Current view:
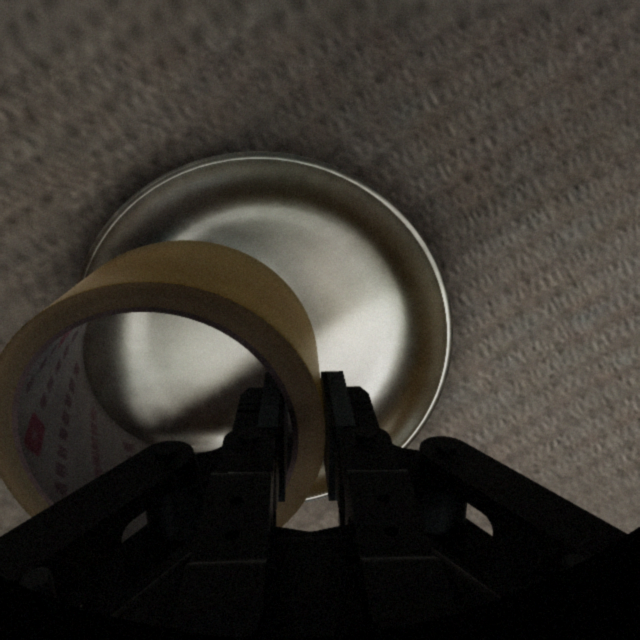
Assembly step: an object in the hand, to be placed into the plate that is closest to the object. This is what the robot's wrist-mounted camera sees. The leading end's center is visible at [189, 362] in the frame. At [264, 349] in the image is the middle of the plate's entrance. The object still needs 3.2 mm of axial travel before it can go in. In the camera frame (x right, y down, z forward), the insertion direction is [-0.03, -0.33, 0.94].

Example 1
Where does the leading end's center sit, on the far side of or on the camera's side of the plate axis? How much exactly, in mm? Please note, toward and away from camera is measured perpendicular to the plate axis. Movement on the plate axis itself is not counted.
far side, 12.6 mm
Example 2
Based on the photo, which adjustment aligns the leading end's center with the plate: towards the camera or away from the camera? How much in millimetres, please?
towards, 12.6 mm
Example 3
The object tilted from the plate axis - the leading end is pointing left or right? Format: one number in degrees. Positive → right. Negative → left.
-1
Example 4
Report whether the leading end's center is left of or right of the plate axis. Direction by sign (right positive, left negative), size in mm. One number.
-24.2
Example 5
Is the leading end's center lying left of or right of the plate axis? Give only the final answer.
left
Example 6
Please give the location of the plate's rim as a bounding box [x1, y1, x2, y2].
[79, 161, 445, 500]
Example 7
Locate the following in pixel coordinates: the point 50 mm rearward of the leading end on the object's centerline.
[159, 434]
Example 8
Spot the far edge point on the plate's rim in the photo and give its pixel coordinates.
[213, 494]
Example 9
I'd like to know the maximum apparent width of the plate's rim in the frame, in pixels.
367 px
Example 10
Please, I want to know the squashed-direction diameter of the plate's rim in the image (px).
338 px
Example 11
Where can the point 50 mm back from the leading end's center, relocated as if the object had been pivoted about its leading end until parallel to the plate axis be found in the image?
[155, 435]
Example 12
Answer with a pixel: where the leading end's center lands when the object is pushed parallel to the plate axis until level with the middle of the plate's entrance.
[191, 359]
